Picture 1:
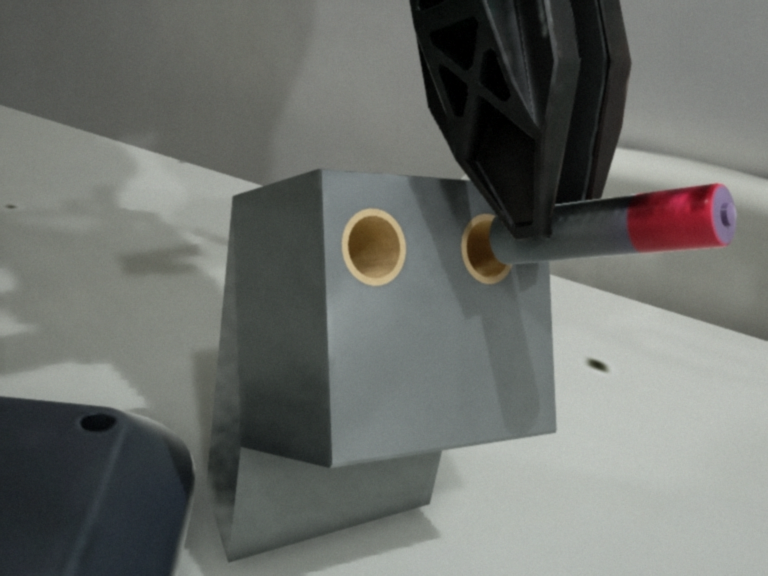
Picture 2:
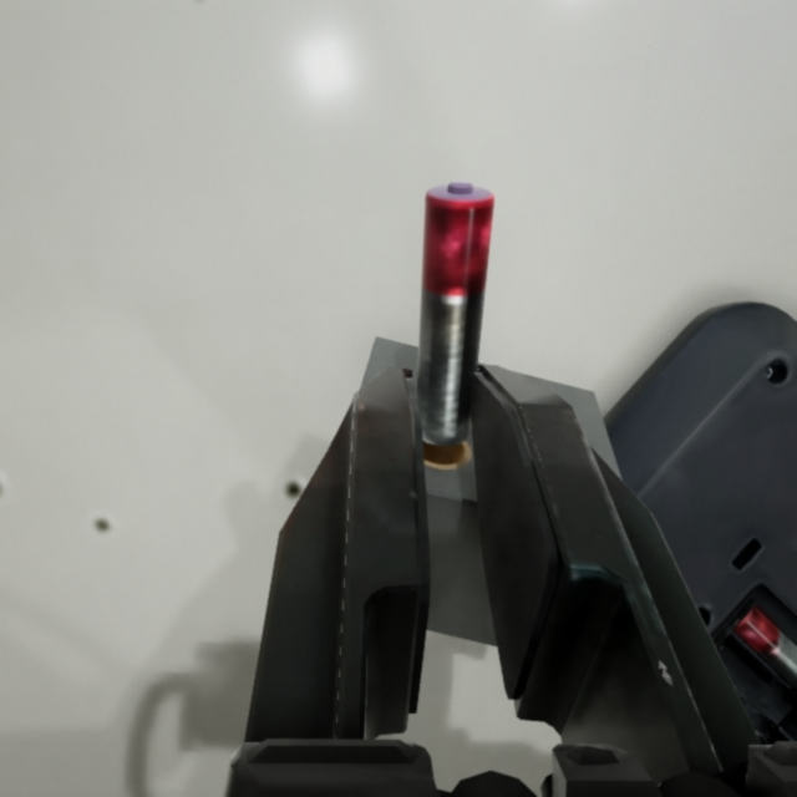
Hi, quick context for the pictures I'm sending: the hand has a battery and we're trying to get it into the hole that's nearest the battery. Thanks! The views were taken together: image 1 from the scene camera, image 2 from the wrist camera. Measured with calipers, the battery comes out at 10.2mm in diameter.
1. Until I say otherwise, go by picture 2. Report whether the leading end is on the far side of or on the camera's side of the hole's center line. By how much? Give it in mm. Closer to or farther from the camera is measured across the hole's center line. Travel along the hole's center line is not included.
1.6 mm to the camera's side

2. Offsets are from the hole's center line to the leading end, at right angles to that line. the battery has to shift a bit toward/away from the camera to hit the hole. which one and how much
away, 1.6 mm

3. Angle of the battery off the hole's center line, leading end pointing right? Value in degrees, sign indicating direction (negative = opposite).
12

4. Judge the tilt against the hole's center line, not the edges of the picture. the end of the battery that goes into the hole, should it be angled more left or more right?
left
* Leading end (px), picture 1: [502, 238]
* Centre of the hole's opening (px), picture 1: [488, 248]
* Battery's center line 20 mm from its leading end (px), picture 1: [594, 228]
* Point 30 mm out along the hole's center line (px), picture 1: [607, 233]
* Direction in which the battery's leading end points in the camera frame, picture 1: [-0.73, 0.05, 0.69]
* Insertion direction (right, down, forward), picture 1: [-0.57, 0.05, 0.82]
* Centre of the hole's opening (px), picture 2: [436, 445]
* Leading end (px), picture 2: [442, 432]
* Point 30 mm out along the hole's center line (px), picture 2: [483, 303]
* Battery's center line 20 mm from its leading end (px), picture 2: [449, 334]
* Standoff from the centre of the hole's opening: 4.3 mm
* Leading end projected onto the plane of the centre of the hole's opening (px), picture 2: [436, 450]
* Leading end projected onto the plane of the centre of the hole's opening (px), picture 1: [487, 240]

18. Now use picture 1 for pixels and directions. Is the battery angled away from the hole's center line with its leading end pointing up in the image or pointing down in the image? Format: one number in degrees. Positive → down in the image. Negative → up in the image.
-1
